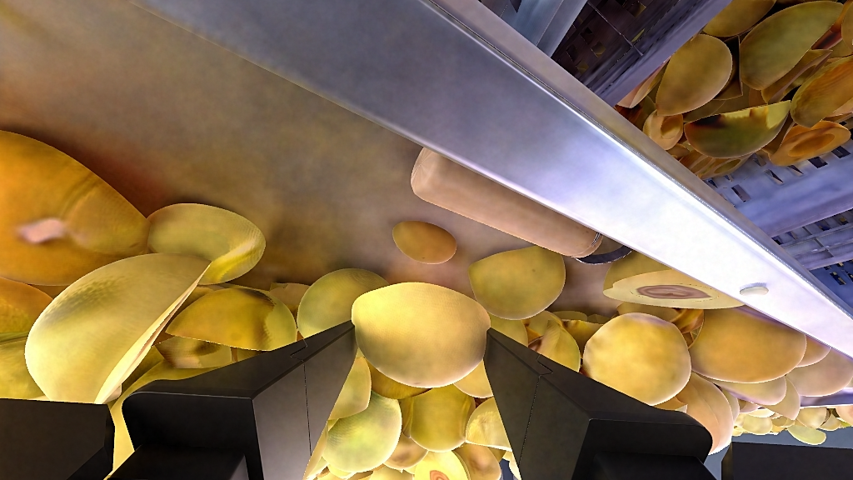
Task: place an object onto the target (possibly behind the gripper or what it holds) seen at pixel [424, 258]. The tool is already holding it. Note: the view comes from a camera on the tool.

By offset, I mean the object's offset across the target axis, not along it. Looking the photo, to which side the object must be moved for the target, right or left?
Right
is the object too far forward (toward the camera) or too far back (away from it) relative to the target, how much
too far back, 3 mm
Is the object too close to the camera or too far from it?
Too far
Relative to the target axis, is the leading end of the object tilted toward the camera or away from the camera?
away
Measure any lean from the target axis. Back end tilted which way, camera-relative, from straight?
Toward the camera.
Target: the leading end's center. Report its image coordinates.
[422, 320]
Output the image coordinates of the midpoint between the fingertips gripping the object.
[422, 329]
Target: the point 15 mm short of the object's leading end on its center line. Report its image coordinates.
[422, 350]
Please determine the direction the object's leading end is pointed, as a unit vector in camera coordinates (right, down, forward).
[0.01, -0.72, 0.69]
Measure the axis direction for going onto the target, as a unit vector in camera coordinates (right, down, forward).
[0.00, -0.82, 0.58]
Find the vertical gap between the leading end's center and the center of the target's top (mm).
34
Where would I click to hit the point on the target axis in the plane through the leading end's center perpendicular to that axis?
[424, 318]
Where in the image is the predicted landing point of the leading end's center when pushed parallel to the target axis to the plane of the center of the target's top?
[423, 261]
